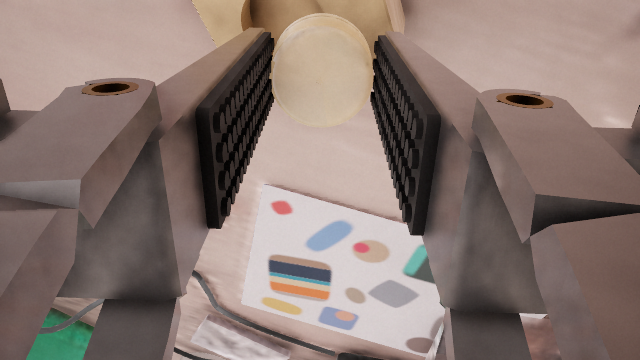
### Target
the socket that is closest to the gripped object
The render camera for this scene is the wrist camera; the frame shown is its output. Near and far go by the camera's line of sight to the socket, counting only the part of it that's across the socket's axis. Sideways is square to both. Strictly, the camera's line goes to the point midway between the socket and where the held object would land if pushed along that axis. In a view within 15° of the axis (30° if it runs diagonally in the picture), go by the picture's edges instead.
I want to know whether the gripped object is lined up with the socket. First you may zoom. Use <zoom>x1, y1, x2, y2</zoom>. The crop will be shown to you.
<zoom>180, 0, 460, 280</zoom>
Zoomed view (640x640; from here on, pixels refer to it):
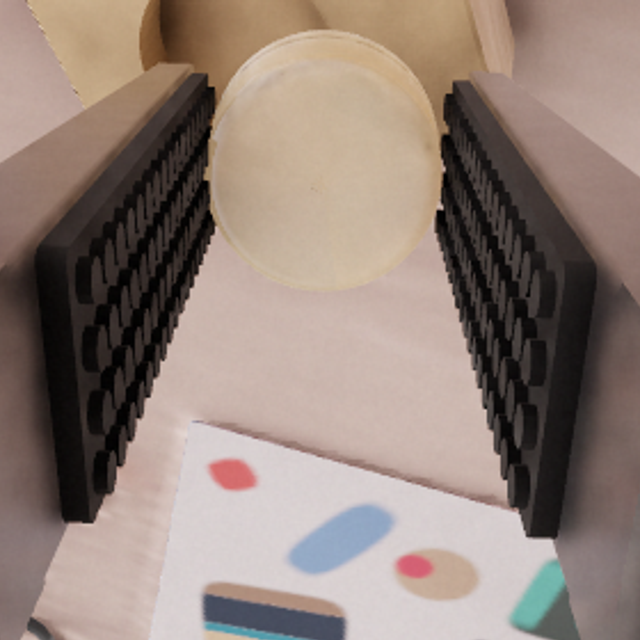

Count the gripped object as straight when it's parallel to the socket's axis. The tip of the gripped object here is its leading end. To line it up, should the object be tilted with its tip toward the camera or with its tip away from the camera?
Tilt it 17° with its tip toward the camera.

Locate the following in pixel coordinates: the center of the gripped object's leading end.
(324, 146)

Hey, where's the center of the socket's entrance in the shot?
(237, 62)

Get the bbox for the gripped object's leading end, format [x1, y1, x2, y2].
[213, 28, 436, 252]

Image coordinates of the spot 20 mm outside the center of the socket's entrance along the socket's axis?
(202, 126)

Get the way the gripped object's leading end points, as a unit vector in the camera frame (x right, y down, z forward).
[0.02, -0.50, 0.87]

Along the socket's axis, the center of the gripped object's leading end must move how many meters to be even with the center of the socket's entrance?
0.0223 m

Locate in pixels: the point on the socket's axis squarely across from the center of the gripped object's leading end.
(198, 134)

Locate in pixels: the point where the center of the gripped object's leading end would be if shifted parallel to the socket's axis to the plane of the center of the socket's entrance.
(350, 72)

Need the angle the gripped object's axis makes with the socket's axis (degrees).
17°
